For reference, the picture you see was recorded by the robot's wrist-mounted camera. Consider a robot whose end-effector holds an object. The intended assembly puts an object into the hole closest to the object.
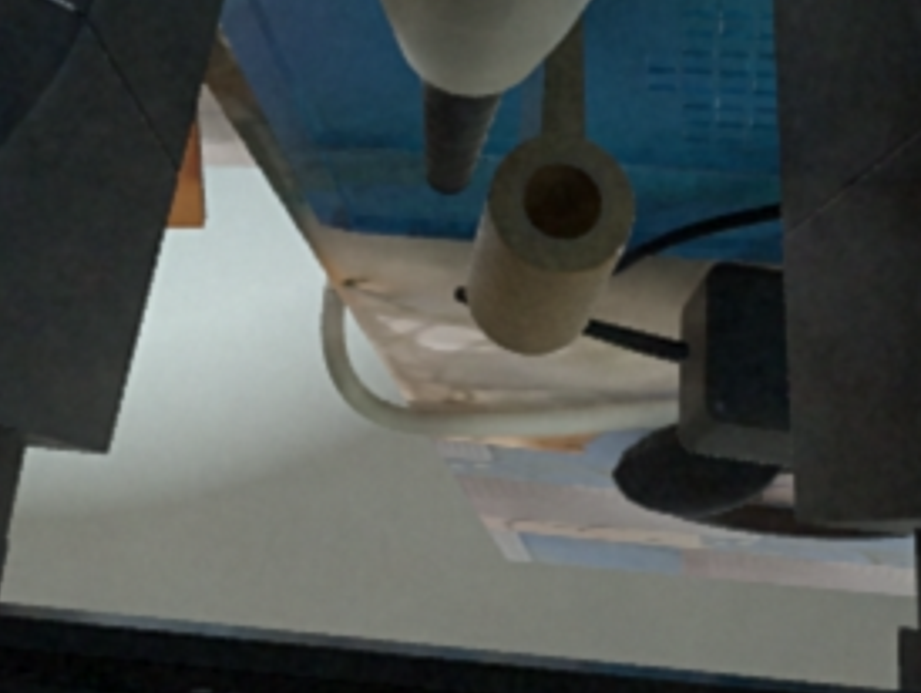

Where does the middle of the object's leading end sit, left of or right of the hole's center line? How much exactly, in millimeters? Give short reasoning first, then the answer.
Leading end at [448, 173], hole at [562, 201]
Gap along the axis ≈ 8.2 mm
Pushed straight in, it lands at [443, 196]
Its miss has a component of 115.6 px left
Scale that way ≈ 7.04 px/mm
Offset = 115.6 / 7.04 = 16.4 mm
So: 16.4 mm left
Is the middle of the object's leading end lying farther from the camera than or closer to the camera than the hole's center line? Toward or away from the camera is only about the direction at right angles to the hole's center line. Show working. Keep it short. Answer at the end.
Leading end at [448, 173], hole at [562, 201]
Gap along the axis ≈ 8.2 mm
Pushed straight in, it lands at [443, 196]
Its miss has a component of 30.3 px closer to the camera
Scale that way ≈ 6.66 px/mm
Offset = 30.3 / 6.66 = 4.5 mm
So: Closer
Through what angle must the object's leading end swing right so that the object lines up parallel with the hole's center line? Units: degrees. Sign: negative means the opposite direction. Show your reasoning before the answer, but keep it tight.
Leading end at [448, 173]
30 mm back along its center line: [464, 72]
If it were straight, that would be at [468, 73]
The difference has a component of 3.3 px left
At about 8.25 px/mm, that's 3.3 / 8.25 = 0.4 mm
Its tail end leans asin(0.4 / 30) = 1° that way, so its leading end points right
So: -1
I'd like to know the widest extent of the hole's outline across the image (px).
81
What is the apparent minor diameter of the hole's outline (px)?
75
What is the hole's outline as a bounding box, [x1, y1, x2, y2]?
[522, 162, 602, 240]
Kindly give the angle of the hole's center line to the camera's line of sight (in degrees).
24
